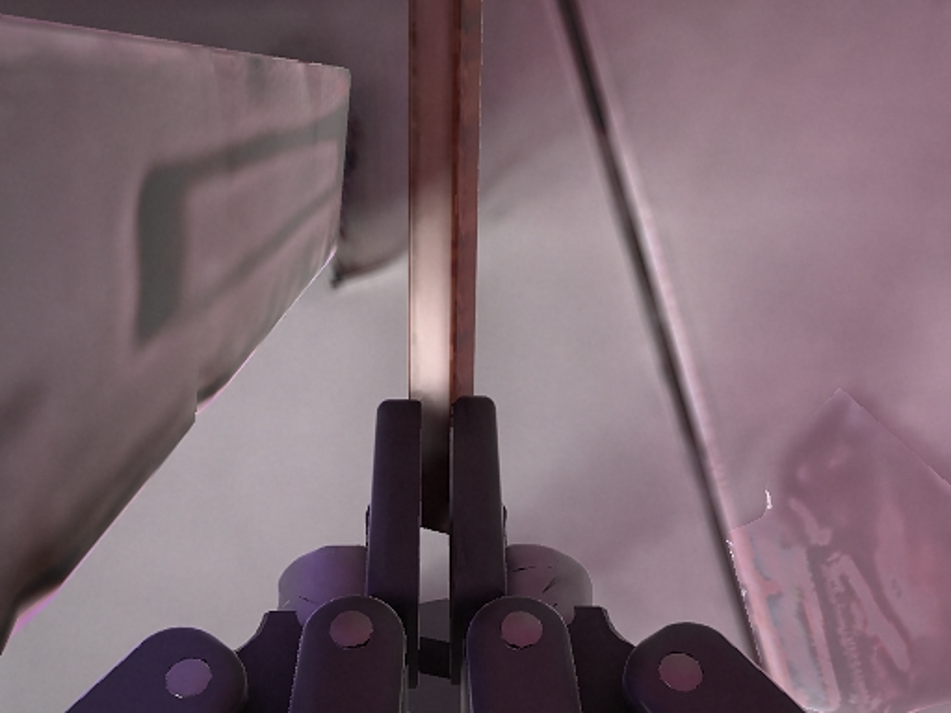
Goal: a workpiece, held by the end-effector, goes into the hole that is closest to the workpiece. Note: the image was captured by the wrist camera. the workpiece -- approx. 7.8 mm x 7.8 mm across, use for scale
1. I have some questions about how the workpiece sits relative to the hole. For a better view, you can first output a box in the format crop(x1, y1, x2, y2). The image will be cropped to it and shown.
crop(230, 283, 660, 713)
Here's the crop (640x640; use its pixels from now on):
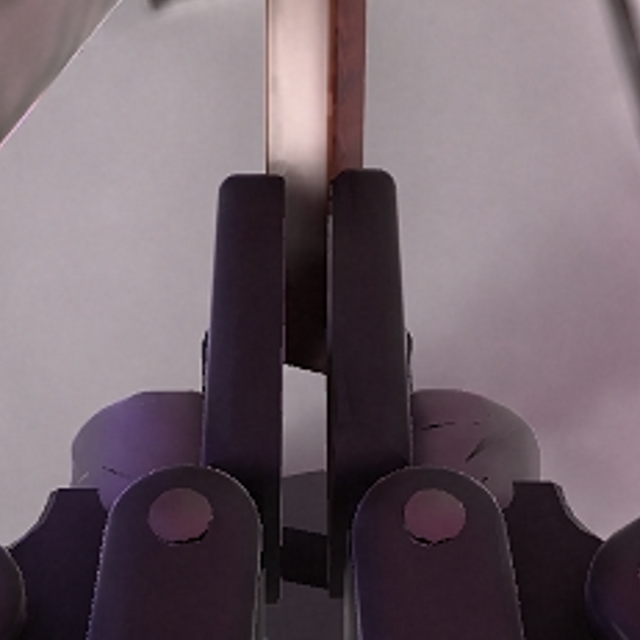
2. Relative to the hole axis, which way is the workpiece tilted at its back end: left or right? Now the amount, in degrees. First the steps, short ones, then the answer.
Leading end at (313, 353)
30 mm back along its center line: (315, 91)
If it were straight, that would be at (375, 119)
The difference has a component of 66.4 px left
At about 10.11 px/mm, that's 66.4 / 10.11 = 6.6 mm
Its back end leans asin(6.6 / 30) = 13° that way, so its leading end points right
So: Left, 13°
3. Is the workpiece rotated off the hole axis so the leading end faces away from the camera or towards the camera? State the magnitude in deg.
Towards, 8°
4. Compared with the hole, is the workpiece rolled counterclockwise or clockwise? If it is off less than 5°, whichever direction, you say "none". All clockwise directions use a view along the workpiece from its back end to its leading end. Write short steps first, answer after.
Across its leading end, its midline runs from (280, 345) to (346, 362)
Matched to the hole, that would run from (276, 352) to (349, 355)
So it's rolled about 22° clockwise
So: Clockwise
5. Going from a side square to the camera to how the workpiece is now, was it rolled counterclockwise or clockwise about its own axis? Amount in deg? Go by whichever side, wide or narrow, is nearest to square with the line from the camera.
Clockwise, 26°
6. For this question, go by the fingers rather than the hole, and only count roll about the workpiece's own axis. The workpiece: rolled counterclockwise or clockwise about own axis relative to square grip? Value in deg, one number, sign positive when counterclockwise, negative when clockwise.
-27
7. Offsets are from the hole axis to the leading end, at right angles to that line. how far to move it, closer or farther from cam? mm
farther, 3.7 mm
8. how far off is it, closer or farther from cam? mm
closer, 3.7 mm
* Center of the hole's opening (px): (312, 558)
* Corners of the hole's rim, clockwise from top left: (281, 525), (350, 540), (345, 593), (273, 578)
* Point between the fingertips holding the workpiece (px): (305, 239)
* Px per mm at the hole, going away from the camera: 6.2
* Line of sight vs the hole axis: 45°
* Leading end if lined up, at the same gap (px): (373, 348)
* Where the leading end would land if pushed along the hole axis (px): (256, 567)
